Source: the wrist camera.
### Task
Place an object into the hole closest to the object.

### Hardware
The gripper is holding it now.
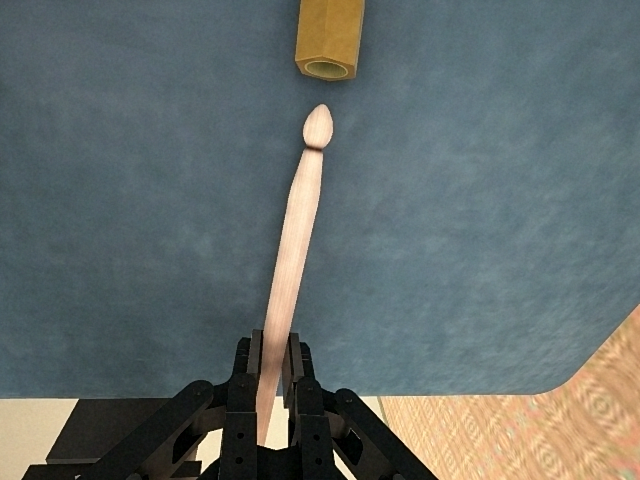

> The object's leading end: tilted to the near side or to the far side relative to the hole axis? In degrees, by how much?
near side, 10°
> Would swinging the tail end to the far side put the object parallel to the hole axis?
no
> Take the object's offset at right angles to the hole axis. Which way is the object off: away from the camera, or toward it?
toward
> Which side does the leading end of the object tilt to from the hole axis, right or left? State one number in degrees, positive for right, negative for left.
5
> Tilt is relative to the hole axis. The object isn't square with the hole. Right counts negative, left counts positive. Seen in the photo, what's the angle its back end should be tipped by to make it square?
-5°
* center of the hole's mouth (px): (326, 70)
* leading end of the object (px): (323, 104)
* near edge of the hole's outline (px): (327, 62)
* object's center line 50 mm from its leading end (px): (302, 209)
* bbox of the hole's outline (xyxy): [306, 61, 346, 77]
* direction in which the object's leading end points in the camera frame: [0.21, -0.92, -0.33]
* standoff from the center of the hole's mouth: 16.9 mm
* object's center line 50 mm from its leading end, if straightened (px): (310, 213)
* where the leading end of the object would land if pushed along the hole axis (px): (328, 63)
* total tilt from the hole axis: 11°
